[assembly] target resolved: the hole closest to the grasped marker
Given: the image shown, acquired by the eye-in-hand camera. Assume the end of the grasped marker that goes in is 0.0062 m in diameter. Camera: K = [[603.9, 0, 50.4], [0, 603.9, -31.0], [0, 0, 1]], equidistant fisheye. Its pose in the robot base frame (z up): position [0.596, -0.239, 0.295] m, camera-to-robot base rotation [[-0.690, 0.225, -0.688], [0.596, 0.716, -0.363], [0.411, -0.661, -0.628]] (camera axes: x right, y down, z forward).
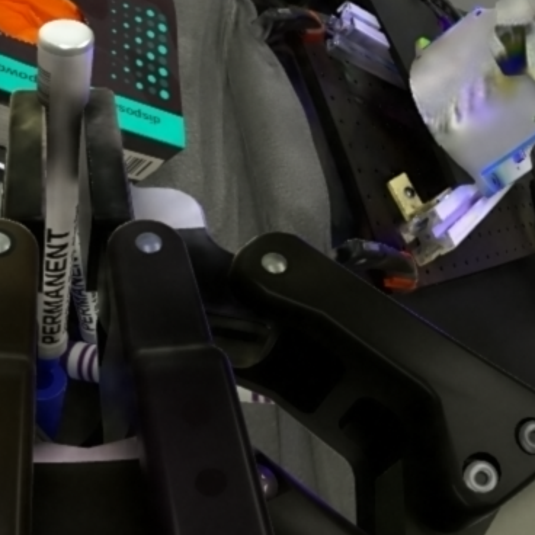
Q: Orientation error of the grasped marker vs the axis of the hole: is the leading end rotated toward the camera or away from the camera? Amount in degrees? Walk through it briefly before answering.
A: If it were straight, the grasped marker would be seen about 31° from end-on
It's seen about 25° from end-on
Its back end leans 31 - 25 = 6° toward the camera, so its leading end points away from the camera
Final answer: Away, 6°
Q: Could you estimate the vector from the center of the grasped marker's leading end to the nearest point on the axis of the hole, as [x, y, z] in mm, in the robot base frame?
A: [-0.3, -2.4, -1.4]
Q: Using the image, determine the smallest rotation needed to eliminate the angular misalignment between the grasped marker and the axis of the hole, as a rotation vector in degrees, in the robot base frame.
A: [3, -4, -2]
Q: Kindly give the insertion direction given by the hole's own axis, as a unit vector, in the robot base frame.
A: [0.00, 0.51, -0.86]
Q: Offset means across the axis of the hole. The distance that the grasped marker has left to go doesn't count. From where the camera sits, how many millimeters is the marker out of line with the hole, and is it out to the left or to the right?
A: 2.0 mm, to the right
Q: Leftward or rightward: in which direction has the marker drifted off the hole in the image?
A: Rightward
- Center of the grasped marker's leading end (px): [45, 372]
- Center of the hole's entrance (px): [39, 378]
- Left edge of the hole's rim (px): [26, 377]
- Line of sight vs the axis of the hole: 31°
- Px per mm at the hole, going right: 2.8
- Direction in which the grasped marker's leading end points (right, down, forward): [-0.03, 0.89, 0.45]
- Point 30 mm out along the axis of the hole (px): [43, 333]
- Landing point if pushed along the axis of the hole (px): [44, 383]
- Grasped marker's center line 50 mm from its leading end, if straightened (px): [53, 286]
